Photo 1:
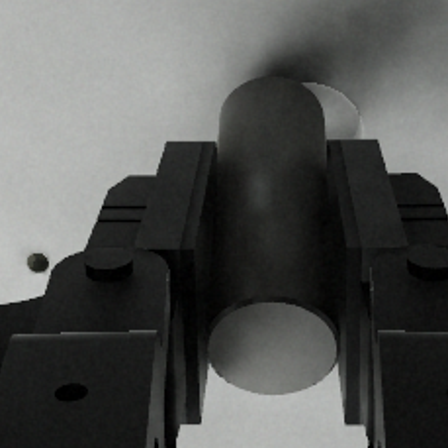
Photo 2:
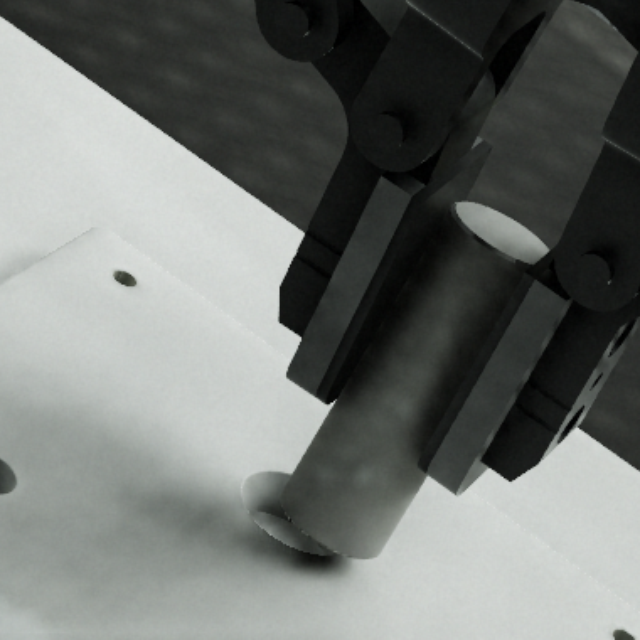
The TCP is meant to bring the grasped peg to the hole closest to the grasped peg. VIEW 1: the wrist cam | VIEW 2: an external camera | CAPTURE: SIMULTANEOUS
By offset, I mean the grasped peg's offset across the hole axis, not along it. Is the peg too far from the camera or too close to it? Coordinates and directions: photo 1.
Too close to the camera, by 4.2 mm.

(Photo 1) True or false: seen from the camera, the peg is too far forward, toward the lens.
True

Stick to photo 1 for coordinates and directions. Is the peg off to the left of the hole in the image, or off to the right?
It's off to the left.

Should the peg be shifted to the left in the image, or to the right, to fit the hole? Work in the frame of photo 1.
It should be shifted to the right.

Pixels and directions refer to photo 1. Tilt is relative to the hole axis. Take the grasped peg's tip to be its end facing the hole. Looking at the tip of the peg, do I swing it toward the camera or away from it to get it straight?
Away
